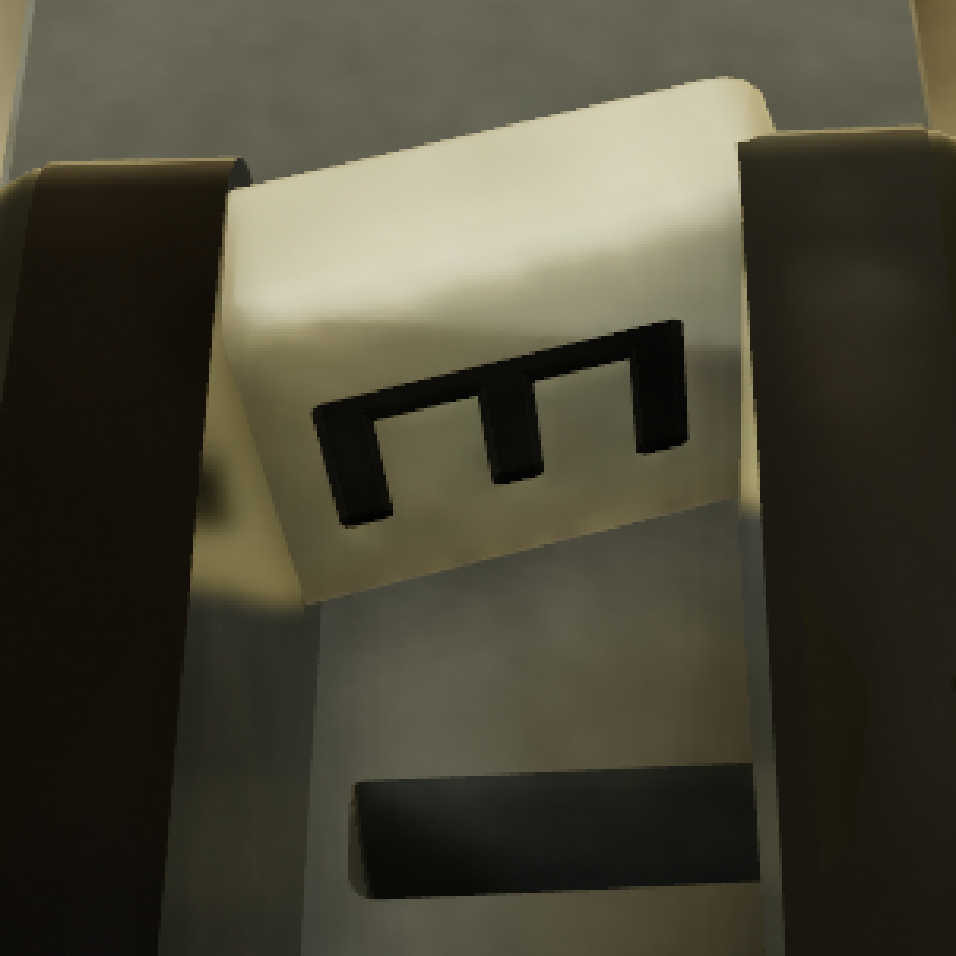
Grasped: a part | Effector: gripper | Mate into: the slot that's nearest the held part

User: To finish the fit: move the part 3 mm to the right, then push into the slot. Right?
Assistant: Not yet. Tilt the part's rear end 9° further from the camera, pivoting on its leading end. Roll it 12° clockwise, as seen from its rear end. Then make that move, and push it straight in.
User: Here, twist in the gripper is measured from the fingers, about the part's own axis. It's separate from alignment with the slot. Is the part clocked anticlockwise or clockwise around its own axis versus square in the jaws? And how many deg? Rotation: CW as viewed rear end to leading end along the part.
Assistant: 13° anticlockwise
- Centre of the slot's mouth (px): (603, 828)
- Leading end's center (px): (503, 504)
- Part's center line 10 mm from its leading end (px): (481, 357)
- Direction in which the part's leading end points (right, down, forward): [0.03, 0.56, 0.83]
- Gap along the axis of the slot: 21 mm
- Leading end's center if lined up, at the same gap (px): (586, 501)
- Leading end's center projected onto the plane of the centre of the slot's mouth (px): (531, 830)
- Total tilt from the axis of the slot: 9°
